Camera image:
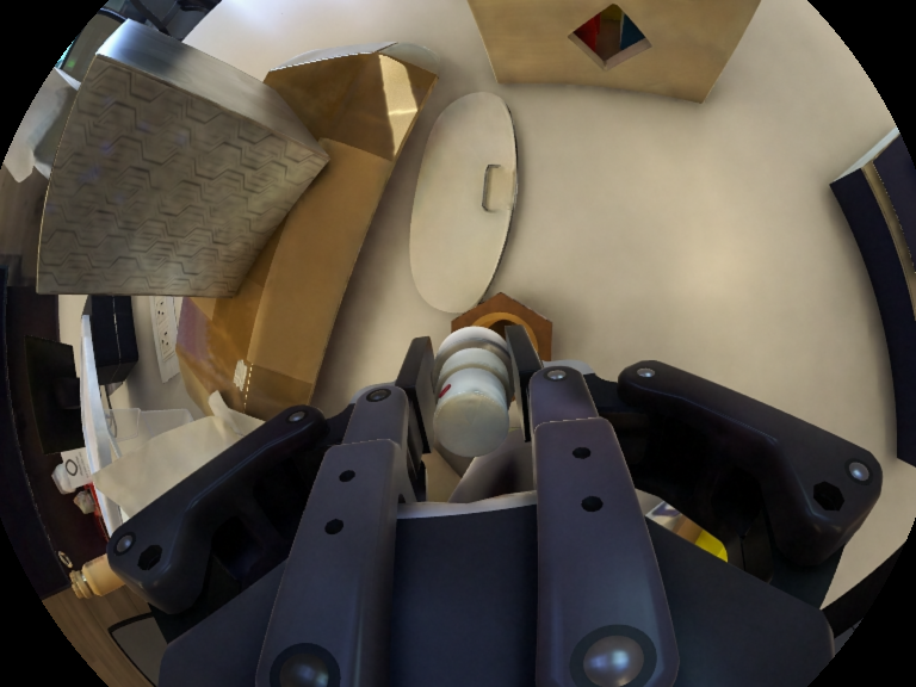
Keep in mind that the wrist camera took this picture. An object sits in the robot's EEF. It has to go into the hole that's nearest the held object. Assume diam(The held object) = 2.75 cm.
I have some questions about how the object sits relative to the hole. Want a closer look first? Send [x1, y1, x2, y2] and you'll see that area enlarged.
[310, 260, 550, 500]
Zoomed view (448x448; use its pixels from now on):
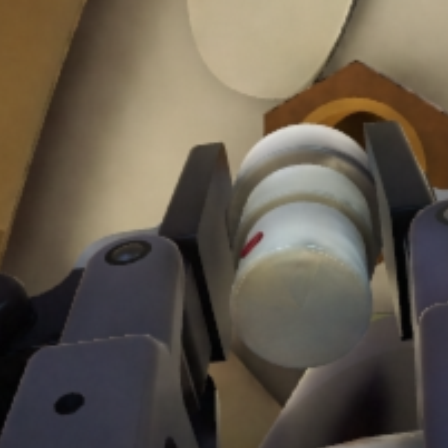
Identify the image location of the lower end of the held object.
(307, 194)
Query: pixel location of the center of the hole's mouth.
(354, 170)
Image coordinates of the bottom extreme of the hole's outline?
(353, 230)
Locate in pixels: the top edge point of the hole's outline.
(354, 110)
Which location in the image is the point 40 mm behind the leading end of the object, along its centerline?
(307, 290)
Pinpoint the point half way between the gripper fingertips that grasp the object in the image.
(304, 186)
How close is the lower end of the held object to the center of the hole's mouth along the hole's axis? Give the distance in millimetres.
Can't tell exactly from nearly end-on: about 27 to 43 mm. A look from the side would settle it.
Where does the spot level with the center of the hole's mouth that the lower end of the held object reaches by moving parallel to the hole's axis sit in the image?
(340, 175)
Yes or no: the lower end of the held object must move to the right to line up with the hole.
Yes
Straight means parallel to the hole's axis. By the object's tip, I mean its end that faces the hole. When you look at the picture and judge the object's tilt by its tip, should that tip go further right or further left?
The tip should go further right.
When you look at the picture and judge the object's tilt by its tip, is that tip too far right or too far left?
The tip is too far left.
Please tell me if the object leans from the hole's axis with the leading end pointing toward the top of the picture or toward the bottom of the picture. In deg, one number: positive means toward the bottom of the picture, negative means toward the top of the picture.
-10
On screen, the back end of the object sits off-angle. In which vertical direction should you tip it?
Up
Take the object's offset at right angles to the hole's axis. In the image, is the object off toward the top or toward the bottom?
Bottom
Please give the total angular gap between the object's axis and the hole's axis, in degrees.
17 deg
